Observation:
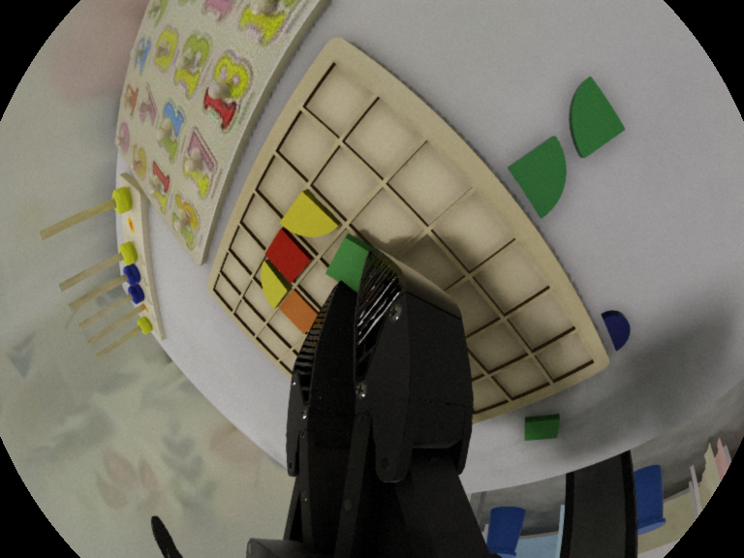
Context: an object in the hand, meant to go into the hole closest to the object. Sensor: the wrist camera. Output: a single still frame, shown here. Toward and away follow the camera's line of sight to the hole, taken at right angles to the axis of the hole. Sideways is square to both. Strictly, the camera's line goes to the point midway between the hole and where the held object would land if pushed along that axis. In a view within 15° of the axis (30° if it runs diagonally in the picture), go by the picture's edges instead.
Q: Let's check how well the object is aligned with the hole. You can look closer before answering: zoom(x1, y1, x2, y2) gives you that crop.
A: zoom(280, 180, 450, 350)
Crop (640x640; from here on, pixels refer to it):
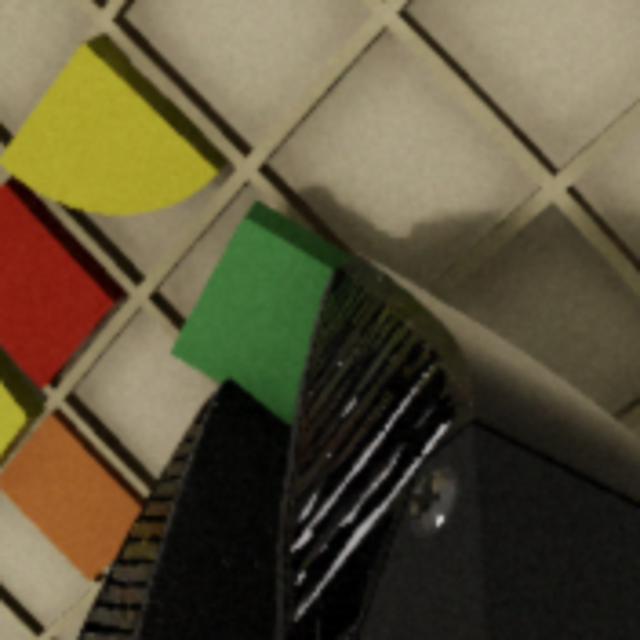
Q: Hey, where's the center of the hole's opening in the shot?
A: (260, 310)
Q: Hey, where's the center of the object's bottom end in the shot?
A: (299, 319)
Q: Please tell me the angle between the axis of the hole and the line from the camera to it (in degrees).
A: 37°
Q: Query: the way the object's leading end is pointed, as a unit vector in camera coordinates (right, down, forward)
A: [0.25, -0.59, 0.77]
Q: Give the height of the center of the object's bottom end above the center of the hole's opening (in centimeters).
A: 0.6 cm
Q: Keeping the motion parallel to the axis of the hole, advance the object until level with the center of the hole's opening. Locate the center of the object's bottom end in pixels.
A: (316, 303)
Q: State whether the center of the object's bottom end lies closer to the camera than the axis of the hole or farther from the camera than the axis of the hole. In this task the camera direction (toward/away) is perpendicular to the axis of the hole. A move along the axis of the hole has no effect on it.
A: Closer
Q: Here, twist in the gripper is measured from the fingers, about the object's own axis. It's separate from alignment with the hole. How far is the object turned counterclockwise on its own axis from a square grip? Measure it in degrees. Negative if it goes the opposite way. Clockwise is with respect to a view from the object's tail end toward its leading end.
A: +10
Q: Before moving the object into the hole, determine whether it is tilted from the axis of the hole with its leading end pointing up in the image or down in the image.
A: Up
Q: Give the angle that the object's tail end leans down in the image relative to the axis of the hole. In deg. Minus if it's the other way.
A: +11
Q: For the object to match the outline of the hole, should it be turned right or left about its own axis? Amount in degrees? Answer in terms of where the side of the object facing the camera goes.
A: Right, 11°
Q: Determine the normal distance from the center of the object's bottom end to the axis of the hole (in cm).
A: 0.9 cm
